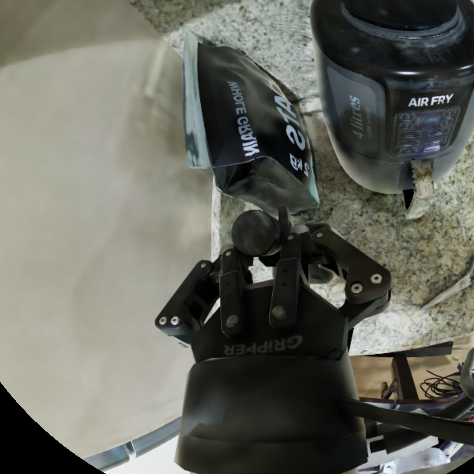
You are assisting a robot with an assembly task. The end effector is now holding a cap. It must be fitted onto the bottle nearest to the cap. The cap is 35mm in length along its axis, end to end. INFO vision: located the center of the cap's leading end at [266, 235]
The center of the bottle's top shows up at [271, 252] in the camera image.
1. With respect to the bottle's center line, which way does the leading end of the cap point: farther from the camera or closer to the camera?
Farther
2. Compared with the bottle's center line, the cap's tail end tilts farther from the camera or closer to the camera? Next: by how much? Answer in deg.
10° closer
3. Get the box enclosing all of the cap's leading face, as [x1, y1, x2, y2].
[247, 216, 286, 255]
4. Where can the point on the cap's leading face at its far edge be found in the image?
[247, 233]
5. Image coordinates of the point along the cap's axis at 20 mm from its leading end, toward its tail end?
[259, 234]
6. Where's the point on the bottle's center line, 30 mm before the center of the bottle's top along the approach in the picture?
[255, 251]
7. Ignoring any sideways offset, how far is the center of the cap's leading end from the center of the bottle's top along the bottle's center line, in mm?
16 mm
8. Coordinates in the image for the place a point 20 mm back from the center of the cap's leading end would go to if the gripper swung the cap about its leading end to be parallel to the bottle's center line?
[255, 233]
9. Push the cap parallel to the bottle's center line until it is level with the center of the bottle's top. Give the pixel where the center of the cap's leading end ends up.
[274, 237]
